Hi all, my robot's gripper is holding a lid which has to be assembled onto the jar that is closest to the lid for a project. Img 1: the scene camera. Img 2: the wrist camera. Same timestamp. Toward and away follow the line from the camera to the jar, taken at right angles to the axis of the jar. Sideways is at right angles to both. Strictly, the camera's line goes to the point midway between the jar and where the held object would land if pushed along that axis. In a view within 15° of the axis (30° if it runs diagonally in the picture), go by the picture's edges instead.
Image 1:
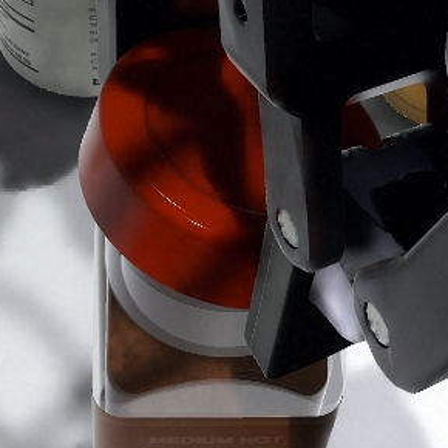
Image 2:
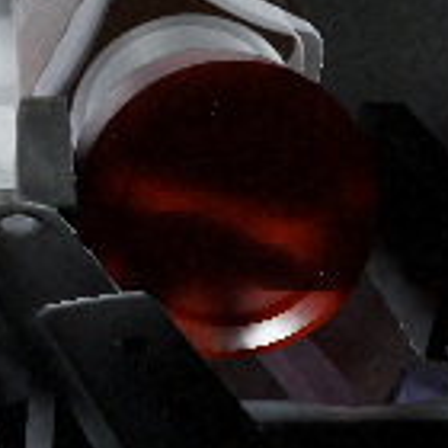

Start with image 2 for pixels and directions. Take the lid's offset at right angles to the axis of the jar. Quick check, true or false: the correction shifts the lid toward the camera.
True
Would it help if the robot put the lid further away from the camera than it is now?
No
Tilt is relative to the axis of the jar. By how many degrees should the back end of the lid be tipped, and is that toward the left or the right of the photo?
6°, toward the left.
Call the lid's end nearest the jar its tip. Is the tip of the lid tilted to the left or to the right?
The tip is tilted to the left.
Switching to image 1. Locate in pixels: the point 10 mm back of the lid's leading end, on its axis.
(243, 147)
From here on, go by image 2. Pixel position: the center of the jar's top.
(198, 162)
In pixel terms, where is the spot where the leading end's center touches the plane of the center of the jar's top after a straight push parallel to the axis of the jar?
(202, 173)
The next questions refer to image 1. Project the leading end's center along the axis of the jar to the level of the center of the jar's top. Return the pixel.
(220, 213)
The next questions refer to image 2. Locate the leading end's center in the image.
(210, 192)
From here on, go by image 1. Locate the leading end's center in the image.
(222, 191)
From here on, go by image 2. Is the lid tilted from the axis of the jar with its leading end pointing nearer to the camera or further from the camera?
Further
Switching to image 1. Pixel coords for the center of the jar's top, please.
(229, 204)
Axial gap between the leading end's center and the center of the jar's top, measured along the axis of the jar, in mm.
6.1 mm
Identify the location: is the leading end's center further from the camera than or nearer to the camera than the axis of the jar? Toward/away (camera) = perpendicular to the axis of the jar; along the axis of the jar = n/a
Nearer
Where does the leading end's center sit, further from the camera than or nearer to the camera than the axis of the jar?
Nearer
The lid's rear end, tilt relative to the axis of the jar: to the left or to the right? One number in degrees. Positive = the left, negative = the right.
-13
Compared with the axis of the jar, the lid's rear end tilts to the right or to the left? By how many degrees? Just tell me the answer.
Right, 13°
